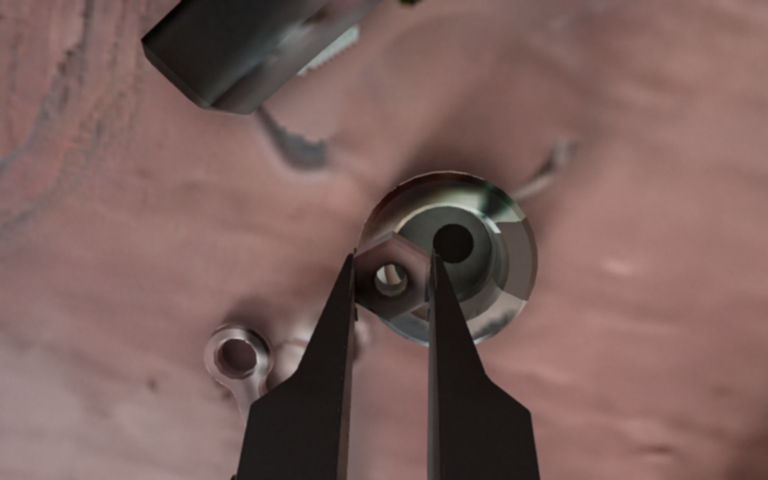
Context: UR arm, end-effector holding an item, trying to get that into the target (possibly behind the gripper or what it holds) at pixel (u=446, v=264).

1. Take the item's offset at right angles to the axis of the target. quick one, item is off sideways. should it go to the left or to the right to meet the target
to the right
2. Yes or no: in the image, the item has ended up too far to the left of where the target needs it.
Yes
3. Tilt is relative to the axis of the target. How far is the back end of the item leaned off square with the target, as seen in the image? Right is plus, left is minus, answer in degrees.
5°
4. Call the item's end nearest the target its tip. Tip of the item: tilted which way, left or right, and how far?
5° to the left
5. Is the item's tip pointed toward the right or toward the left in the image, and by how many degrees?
Toward the left, 5°
